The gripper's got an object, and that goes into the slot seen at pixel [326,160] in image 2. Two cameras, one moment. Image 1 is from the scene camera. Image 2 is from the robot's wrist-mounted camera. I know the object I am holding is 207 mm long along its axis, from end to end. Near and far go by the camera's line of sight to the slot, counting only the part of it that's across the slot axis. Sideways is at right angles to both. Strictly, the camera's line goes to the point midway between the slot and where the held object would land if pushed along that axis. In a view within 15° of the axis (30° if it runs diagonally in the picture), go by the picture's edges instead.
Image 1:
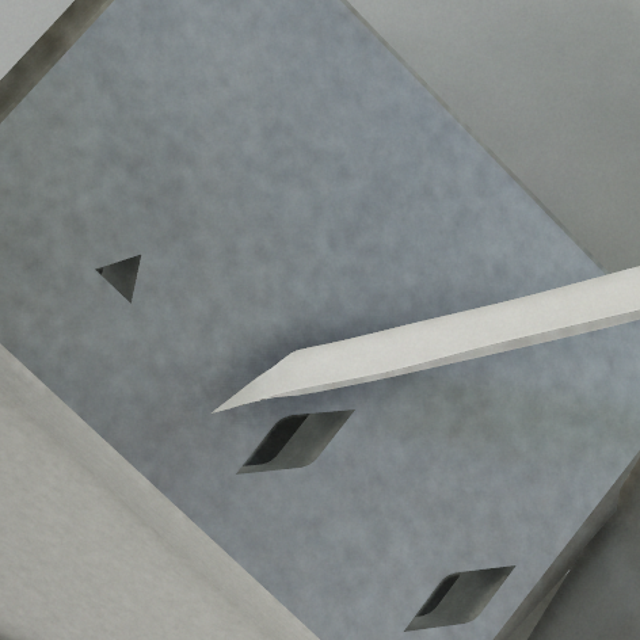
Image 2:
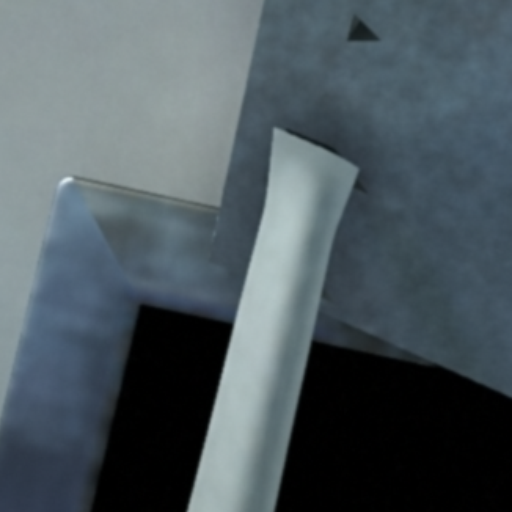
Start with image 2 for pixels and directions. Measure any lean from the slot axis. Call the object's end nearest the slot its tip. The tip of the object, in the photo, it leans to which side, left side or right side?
left
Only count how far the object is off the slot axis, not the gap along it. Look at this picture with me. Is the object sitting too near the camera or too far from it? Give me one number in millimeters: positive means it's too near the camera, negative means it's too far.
+9.5 mm
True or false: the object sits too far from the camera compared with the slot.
False
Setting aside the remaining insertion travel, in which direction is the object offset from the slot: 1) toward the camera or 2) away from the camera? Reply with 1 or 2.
1
